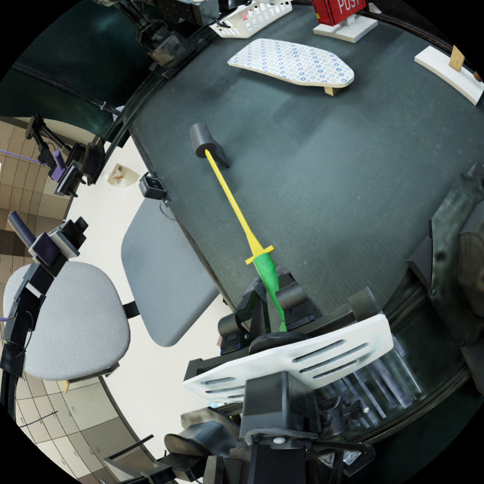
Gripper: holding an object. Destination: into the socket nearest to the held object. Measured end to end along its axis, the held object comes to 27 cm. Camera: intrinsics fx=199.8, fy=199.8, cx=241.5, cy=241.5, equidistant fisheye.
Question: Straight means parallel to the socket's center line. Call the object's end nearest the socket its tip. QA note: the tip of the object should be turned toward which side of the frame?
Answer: Right
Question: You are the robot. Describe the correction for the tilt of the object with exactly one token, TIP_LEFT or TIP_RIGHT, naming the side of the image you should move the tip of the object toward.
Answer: TIP_RIGHT
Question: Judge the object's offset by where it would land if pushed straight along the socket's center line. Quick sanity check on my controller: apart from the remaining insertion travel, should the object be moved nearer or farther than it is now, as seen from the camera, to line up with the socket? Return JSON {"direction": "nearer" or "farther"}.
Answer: {"direction": "farther"}
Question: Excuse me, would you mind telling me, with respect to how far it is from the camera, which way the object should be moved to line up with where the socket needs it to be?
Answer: Farther from the camera
